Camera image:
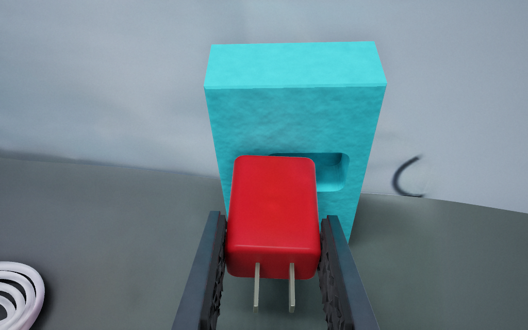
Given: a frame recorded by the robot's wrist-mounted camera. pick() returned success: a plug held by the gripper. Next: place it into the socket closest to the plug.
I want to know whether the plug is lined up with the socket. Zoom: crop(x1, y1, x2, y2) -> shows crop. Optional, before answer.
crop(120, 30, 420, 330)
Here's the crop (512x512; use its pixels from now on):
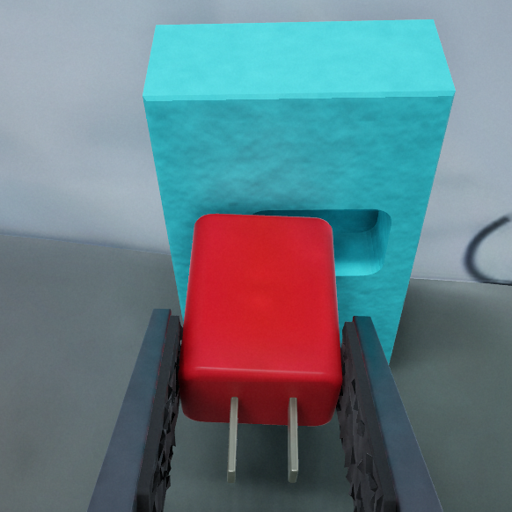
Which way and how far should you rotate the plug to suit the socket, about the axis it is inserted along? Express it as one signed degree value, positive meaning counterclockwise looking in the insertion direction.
+3°
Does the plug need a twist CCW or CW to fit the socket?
It needs a 3° twist CCW.
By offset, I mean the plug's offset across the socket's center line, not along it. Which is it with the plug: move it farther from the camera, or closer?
Move it farther from the camera, 3.4 mm.
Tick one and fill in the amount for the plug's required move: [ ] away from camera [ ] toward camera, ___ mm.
Away from camera, 3.4 mm
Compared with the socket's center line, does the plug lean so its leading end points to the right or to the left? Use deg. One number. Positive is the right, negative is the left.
1
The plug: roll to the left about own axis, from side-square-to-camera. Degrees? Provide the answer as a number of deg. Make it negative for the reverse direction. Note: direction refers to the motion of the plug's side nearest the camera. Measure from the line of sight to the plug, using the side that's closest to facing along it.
-1
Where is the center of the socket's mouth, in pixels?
(317, 244)
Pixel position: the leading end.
(262, 243)
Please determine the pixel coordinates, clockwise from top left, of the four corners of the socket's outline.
(245, 210), (394, 208), (381, 275), (248, 276)
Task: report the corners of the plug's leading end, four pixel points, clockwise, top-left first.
(194, 209), (333, 215), (323, 274), (197, 269)
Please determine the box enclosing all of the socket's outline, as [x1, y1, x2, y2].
[245, 208, 394, 276]
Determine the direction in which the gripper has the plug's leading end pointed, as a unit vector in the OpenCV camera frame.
[0.03, -0.76, 0.65]
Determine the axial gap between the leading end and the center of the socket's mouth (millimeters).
1.9 mm
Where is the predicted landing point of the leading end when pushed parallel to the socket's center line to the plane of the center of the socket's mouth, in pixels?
(262, 238)
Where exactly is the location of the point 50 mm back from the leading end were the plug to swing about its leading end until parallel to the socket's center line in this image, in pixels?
(262, 416)
